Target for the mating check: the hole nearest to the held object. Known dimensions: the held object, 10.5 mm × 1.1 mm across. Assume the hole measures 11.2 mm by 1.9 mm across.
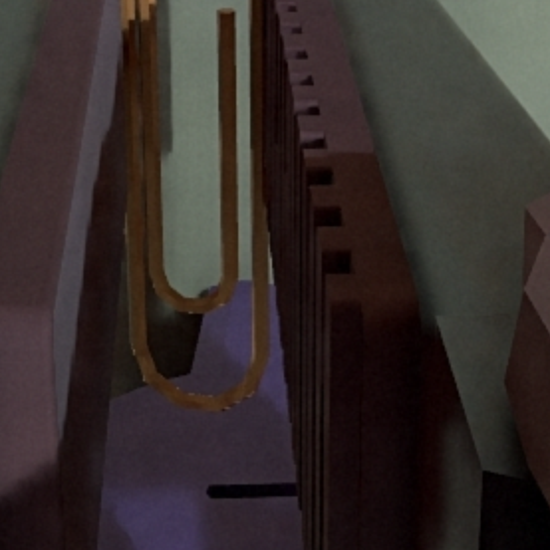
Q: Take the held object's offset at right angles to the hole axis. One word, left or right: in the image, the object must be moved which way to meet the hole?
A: right
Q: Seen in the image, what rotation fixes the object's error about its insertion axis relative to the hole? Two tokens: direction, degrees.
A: anticlockwise 16
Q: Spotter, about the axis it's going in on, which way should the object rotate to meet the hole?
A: Counterclockwise
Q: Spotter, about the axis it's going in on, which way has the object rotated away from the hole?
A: Clockwise
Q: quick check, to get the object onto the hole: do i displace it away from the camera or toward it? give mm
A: away from the camera, 1.7 mm
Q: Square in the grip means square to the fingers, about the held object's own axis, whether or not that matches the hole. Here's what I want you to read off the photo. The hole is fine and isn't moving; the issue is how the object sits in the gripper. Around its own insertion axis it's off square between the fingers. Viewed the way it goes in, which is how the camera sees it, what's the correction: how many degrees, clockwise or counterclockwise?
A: 15 degrees counterclockwise
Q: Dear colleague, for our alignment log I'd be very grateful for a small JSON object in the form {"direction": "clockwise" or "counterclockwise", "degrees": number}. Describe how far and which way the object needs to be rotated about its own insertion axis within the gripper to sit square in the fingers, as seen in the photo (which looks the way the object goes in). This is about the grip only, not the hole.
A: {"direction": "counterclockwise", "degrees": 15}
